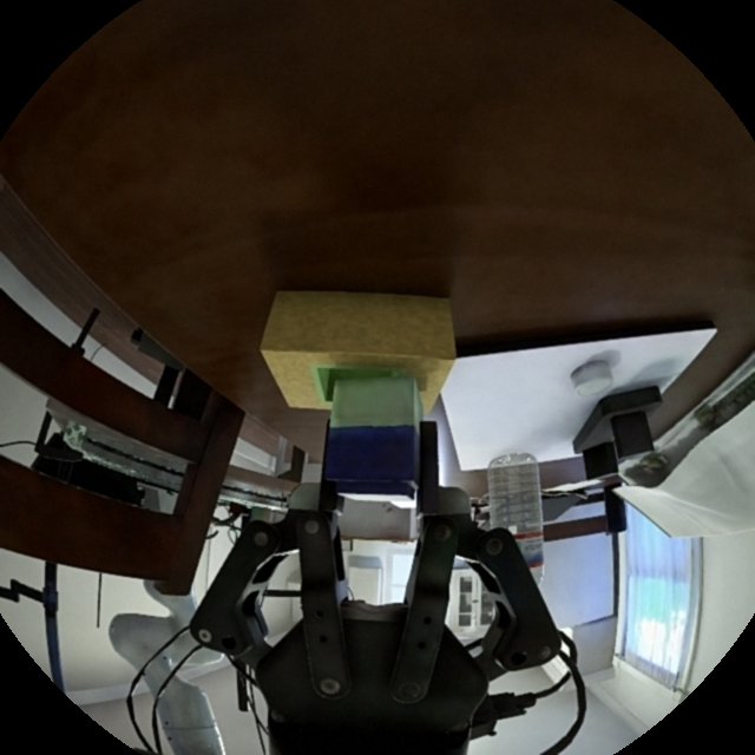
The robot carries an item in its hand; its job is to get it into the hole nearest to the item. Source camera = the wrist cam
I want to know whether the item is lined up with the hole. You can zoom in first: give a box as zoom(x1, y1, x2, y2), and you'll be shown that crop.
zoom(240, 300, 500, 560)
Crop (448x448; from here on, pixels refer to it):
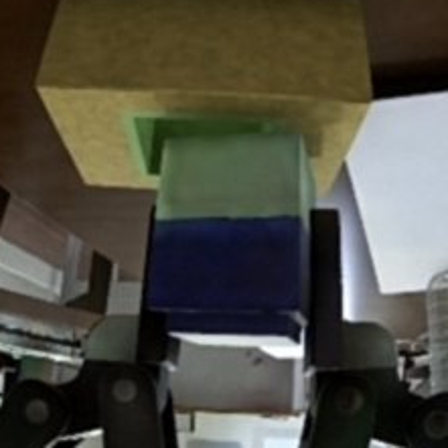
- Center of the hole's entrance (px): (203, 152)
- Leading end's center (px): (245, 163)
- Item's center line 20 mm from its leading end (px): (241, 240)
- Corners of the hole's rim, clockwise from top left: (132, 116), (273, 123), (261, 180), (147, 174)
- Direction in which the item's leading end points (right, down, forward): [0.05, -0.89, 0.46]
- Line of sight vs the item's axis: 66 degrees
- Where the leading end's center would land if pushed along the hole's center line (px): (246, 145)

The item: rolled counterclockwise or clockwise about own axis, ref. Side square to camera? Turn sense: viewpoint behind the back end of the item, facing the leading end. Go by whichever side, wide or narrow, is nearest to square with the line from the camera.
Counterclockwise

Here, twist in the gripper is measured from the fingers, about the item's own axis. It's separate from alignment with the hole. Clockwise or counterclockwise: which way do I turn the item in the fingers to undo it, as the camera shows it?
clockwise

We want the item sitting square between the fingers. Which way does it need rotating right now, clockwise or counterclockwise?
It needs rotating clockwise, by 12°.

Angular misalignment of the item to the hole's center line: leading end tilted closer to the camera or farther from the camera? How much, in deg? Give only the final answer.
1 degree closer

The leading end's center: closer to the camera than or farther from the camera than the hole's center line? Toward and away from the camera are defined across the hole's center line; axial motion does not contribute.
Closer

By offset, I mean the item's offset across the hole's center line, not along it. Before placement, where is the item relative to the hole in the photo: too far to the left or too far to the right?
It's too far to the right.

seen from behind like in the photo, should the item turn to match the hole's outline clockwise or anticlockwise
clockwise
